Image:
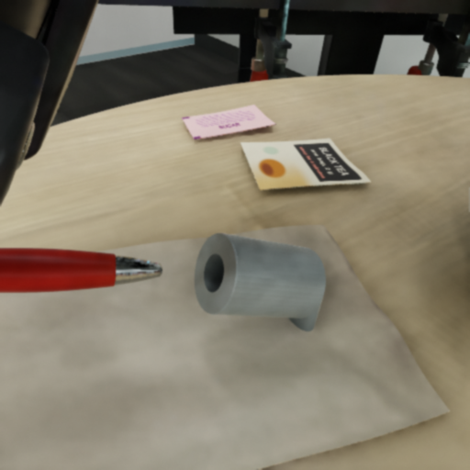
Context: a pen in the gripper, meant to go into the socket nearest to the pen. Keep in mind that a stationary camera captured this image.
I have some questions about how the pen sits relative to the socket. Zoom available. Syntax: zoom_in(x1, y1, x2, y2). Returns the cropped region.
zoom_in(0, 150, 260, 410)
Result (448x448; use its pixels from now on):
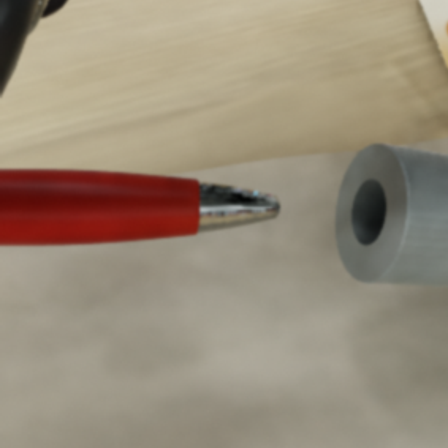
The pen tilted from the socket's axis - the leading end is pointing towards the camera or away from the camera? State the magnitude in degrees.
11.9° towards
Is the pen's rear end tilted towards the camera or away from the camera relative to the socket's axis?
Away
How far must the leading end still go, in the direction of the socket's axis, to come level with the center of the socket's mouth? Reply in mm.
16.8 mm
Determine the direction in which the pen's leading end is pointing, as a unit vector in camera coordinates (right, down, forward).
[0.93, 0.03, 0.37]
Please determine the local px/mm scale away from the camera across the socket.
2.6
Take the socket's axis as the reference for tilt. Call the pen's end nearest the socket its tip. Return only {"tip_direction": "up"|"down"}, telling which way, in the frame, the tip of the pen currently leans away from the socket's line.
{"tip_direction": "up"}
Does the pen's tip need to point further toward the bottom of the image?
Yes
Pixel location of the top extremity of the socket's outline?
(371, 178)
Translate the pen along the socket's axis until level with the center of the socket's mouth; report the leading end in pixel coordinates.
(354, 214)
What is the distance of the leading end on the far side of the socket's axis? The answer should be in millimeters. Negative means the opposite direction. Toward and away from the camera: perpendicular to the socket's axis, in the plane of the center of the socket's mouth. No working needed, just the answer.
5.4
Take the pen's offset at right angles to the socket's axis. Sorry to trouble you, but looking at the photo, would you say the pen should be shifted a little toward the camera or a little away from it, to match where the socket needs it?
toward
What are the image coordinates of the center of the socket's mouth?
(368, 211)
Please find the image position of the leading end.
(278, 206)
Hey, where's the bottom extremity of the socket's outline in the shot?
(364, 245)
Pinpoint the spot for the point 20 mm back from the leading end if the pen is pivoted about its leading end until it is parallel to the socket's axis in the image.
(173, 196)
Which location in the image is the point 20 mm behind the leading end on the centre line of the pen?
(168, 207)
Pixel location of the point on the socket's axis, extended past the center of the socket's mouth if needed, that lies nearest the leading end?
(290, 203)
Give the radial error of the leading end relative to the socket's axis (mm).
5.5
